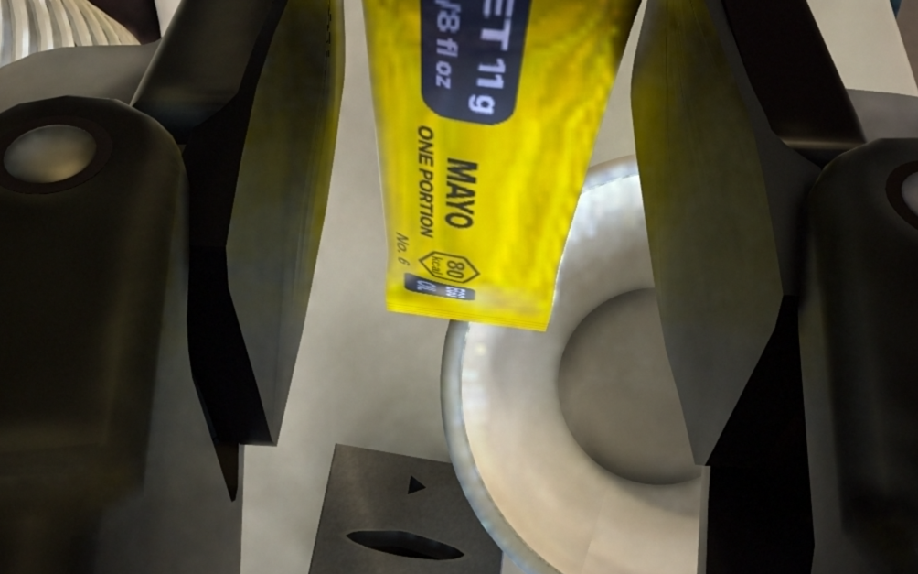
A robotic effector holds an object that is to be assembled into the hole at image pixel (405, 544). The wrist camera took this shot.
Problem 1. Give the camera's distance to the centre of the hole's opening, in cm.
22.9 cm
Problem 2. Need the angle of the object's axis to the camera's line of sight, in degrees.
23
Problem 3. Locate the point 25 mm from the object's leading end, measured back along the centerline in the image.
(472,259)
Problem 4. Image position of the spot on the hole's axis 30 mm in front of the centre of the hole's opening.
(417,512)
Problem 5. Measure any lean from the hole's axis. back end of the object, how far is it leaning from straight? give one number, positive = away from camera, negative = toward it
-6°
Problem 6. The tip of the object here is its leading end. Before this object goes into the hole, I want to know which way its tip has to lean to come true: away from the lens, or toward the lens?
Toward the lens
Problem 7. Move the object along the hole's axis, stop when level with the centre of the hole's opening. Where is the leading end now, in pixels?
(420,458)
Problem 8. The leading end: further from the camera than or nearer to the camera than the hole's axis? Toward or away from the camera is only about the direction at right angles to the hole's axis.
further
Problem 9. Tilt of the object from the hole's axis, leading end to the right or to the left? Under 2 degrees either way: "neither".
right
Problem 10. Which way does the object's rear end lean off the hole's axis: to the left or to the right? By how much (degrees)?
5 degrees left
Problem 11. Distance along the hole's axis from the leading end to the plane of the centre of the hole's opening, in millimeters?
Can't tell exactly from nearly end-on: about 66 to 90 mm. A side view would settle it.
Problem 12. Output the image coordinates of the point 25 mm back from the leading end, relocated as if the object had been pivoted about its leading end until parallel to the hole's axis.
(489,248)
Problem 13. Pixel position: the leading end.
(466,320)
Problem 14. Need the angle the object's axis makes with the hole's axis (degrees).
8
